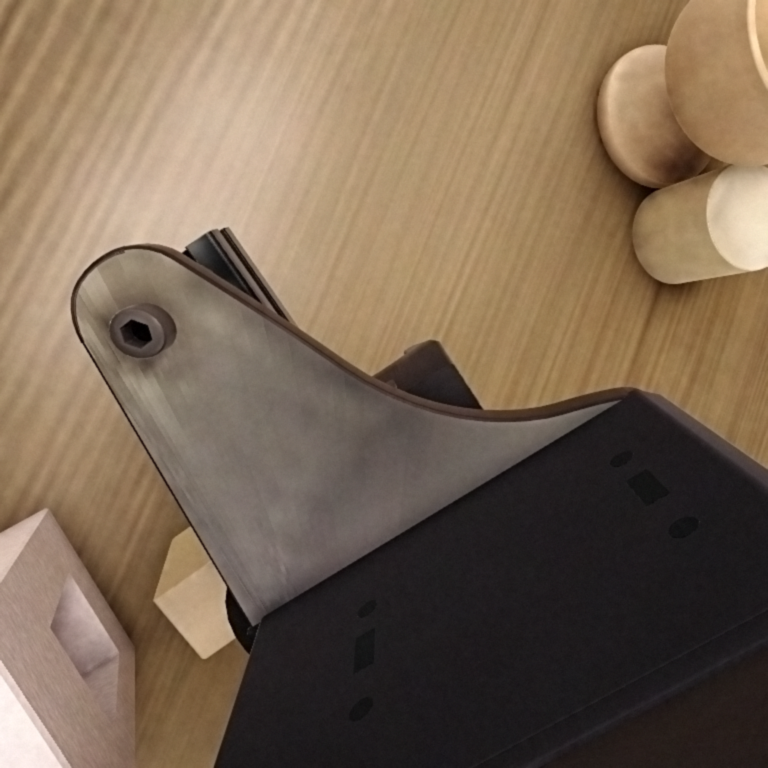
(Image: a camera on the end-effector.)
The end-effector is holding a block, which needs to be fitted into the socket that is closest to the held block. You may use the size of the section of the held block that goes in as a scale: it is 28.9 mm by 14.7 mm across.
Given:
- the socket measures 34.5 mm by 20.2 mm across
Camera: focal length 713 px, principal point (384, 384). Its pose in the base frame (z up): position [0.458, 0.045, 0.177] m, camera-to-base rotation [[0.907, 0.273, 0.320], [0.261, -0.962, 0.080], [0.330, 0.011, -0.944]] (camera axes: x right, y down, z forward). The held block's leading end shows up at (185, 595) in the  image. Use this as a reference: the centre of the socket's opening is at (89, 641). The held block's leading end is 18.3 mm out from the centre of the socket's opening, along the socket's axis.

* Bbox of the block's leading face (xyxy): [151, 538, 213, 662]
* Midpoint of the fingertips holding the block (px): (398, 460)
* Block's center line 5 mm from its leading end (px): (207, 580)
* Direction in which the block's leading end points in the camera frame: [-0.82, 0.57, -0.04]
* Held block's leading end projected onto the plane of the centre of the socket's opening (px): (97, 649)
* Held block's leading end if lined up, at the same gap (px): (179, 586)

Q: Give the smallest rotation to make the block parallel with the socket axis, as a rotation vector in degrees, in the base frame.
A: [-9, 9, -7]

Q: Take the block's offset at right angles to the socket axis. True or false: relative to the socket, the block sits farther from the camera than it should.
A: True

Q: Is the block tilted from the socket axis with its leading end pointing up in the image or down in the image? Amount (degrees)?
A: Down, 3 degrees

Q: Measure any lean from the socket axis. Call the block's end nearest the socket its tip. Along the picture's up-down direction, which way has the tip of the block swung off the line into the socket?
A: Downward

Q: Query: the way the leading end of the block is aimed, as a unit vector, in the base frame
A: [-0.60, -0.77, -0.23]

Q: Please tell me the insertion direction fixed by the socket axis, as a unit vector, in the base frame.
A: [-0.71, -0.70, 0.00]

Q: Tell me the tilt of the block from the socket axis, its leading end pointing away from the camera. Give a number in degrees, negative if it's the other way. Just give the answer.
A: 15

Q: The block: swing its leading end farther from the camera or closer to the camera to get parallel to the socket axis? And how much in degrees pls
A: Closer, 15 degrees

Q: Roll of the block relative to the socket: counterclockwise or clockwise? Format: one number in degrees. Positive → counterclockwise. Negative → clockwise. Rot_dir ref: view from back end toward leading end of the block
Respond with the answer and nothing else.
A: 3

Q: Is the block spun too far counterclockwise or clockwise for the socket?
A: Counterclockwise
